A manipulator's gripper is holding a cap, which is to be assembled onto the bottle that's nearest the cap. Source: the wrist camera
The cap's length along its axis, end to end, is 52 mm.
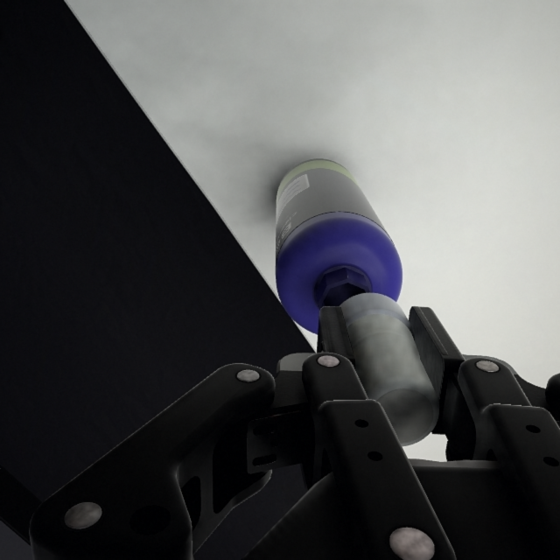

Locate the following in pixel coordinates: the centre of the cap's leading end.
(367, 328)
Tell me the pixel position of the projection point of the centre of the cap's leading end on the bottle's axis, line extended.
(351, 324)
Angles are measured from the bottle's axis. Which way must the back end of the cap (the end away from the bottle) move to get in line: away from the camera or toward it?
Away from the camera
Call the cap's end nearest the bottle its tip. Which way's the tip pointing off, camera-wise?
Away from the camera.
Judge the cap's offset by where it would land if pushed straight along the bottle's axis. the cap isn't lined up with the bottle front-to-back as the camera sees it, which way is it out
back, away from the camera
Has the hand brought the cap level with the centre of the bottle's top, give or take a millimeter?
No
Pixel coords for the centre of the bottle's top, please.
(346, 304)
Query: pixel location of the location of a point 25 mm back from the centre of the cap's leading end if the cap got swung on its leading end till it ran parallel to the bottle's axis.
(381, 369)
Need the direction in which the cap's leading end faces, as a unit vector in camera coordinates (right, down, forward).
[0.00, -0.32, 0.95]
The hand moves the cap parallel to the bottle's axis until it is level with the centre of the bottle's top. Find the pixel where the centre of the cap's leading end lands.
(361, 308)
